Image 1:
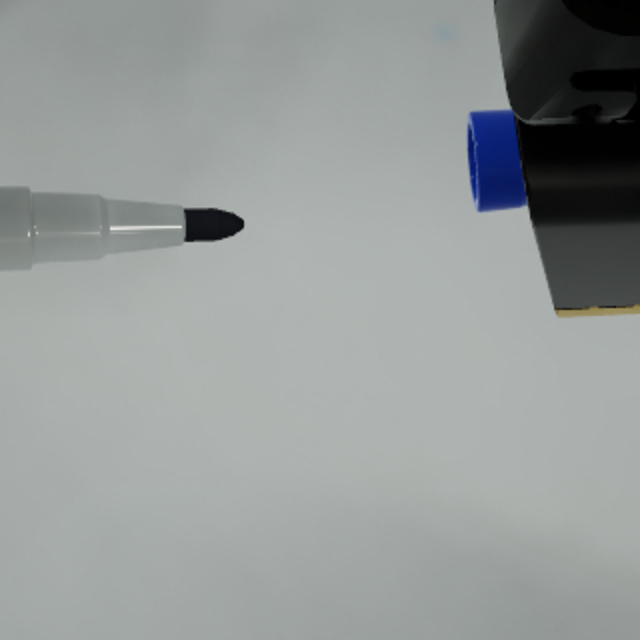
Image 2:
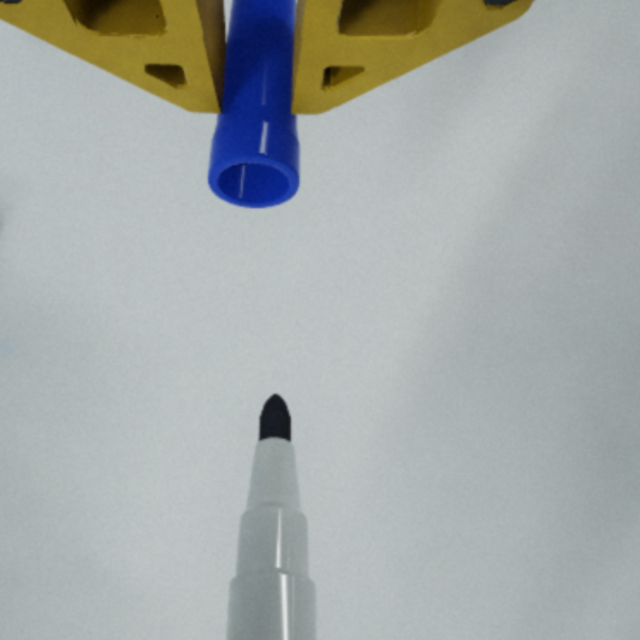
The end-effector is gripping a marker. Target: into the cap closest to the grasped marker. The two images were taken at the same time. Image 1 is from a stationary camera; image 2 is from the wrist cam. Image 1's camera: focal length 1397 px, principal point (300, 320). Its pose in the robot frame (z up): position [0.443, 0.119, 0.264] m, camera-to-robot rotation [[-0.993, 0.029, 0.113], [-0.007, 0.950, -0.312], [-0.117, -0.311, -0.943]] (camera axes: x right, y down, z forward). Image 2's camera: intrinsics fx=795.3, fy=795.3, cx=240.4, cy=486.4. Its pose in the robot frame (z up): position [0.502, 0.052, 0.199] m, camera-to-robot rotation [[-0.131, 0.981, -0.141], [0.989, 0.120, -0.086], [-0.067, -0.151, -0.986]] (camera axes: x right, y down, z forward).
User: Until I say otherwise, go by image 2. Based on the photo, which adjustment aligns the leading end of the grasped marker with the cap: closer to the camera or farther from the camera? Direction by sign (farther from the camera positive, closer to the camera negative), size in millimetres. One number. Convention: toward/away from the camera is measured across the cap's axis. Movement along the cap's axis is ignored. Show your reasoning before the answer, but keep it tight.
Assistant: Image 2: leading end at (275, 395), cap at (253, 184)
Image 1: leading end at (243, 224), cap at (472, 162)
Let g be the gap along the axis, d the offset away from image 2's camera, and s the offset to the right in image 2
s ≈ 4.9 mm
In image 2 it looks 28.4 mm out along the axis: 0.85 g + 0.53 d - 0.01 s = 28.4
In image 1 it looks 32.0 mm out along the axis: 1.0 g + 0.08 d - 0.03 s = 32.0
Solving: g = 32.0 mm, d = 2.4 mm
Answer: -2.4

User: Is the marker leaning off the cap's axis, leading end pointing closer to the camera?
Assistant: no

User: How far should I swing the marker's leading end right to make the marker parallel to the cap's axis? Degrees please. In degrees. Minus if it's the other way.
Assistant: 1

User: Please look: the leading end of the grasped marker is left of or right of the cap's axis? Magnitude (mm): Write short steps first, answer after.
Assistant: Leading end at (275, 395), cap at (253, 184)
Gap along the axis ≈ 32.0 mm
Pushed straight in, it lands at (285, 194)
Its miss has a component of 32.6 px right
Scale that way ≈ 6.61 px/mm
Offset = 32.6 / 6.61 = 4.9 mm
Answer: right, 4.9 mm

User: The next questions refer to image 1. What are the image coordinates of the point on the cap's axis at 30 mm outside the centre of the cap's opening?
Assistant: (254, 183)

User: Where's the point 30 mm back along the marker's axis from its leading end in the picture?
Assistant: (23, 228)

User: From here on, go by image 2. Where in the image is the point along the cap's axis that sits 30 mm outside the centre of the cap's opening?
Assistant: (242, 375)

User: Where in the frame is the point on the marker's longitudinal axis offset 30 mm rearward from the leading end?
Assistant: (272, 592)

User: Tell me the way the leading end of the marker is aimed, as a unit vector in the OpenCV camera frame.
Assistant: [0.04, -0.89, 0.45]

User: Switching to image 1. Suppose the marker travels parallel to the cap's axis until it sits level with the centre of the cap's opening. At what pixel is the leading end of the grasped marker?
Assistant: (475, 202)
